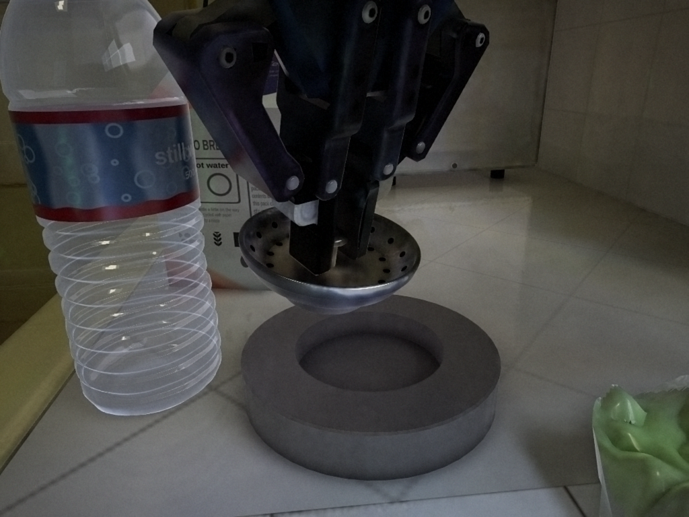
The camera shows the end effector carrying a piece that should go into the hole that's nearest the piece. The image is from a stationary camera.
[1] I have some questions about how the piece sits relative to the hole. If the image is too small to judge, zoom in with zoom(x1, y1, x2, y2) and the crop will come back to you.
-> zoom(90, 147, 460, 517)
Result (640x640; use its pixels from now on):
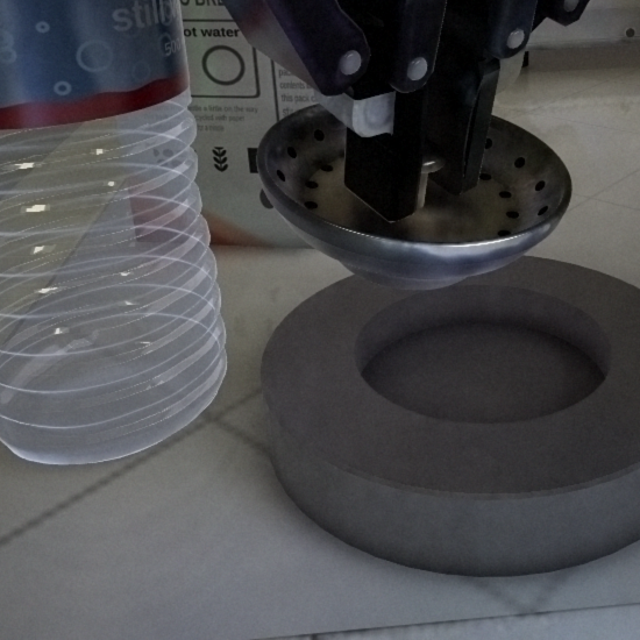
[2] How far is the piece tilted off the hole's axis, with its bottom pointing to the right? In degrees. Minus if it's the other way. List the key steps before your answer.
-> Bottom at (406, 246)
10 mm back along its center line: (410, 214)
If it were straight, that would be at (405, 211)
The difference has a component of 5.3 px to the right
At about 3.81 px/mm, that's 5.3 / 3.81 = 1.4 mm
Its back end leans asin(1.4 / 10) = 8° that way, so its bottom points to the left
Answer: -8
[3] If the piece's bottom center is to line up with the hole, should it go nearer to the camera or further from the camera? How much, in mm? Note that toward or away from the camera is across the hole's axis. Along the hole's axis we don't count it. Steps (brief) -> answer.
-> Bottom at (406, 246), hole at (482, 344)
Gap along the axis ≈ 32.3 mm
Pushed straight in, it lands at (409, 350)
Its miss has a component of 5.7 px nearer to the camera
Scale that way ≈ 1.89 px/mm
Offset = 5.7 / 1.89 = 3.0 mm
Answer: further, 3.0 mm
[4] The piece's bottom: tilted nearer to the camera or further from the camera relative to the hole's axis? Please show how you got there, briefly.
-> If it were straight, the piece would be seen about 65° from end-on
It's seen about 57° from end-on
Its back end leans 65 - 57 = 8° nearer to the camera, so its bottom points further from the camera
Answer: further
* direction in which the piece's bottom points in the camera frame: [-0.12, 0.86, 0.49]
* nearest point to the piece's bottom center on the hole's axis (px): (482, 240)
